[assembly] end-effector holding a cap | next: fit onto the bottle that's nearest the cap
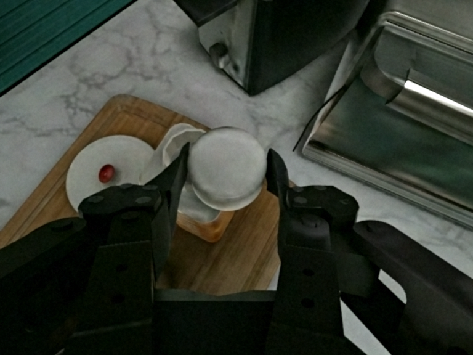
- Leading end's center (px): (227,175)
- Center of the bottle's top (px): (192,156)
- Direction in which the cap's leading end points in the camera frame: [-0.03, 0.31, 0.95]
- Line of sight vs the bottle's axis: 23°
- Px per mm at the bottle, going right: 1.7
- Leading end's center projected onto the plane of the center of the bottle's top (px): (227,177)
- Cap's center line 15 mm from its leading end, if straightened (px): (228,166)

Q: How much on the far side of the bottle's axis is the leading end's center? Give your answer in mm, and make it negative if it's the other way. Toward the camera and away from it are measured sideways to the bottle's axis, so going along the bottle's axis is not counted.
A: -16.0

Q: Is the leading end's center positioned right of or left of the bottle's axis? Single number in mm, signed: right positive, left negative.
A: 19.1

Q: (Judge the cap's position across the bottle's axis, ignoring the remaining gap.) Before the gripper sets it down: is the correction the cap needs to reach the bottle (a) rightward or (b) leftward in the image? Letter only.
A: b
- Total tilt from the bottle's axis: 1°
